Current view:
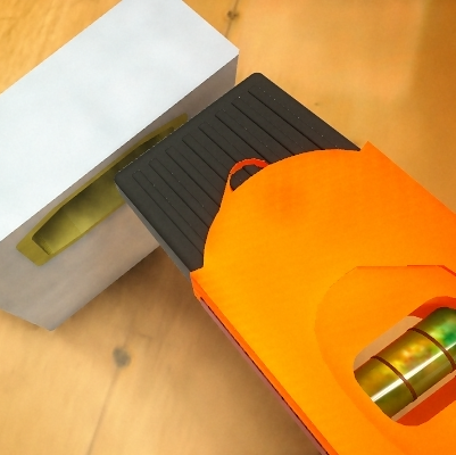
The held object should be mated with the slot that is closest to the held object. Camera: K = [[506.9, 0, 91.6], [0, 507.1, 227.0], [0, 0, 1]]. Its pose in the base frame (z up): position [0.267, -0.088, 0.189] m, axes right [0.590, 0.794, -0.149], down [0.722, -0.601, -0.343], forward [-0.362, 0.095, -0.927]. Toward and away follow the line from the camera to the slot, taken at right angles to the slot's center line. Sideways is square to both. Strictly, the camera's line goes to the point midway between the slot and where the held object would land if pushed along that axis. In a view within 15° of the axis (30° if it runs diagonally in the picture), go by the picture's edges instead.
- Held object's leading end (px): (185, 131)
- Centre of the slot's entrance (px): (108, 193)
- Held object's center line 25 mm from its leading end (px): (262, 212)
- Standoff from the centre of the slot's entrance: 6.0 mm
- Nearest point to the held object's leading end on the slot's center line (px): (122, 210)
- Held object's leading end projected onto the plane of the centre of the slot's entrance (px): (167, 114)
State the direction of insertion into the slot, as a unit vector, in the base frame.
[-1.00, 0.00, 0.00]
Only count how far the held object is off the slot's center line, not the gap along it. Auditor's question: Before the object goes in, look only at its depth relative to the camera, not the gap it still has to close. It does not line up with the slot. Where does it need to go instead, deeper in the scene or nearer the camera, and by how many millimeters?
Deeper in the scene, 9.7 mm
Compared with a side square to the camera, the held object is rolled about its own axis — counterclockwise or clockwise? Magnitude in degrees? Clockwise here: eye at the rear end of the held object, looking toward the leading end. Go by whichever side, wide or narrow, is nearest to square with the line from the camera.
18° clockwise
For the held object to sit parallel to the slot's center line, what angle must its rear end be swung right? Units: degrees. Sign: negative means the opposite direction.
1
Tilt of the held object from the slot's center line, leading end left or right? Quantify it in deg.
1° right
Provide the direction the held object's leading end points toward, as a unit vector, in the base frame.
[-1.00, 0.04, -0.06]
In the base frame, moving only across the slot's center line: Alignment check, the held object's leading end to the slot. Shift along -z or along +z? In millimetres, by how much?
15.5 mm -z
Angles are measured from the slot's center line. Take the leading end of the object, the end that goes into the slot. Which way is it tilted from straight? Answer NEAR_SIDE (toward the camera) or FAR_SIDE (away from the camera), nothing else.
FAR_SIDE
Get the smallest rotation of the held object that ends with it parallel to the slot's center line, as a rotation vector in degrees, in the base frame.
[0, 4, 3]
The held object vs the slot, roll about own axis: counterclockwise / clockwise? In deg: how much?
0°
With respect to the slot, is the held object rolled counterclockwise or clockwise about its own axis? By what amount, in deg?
0°
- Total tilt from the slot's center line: 5°
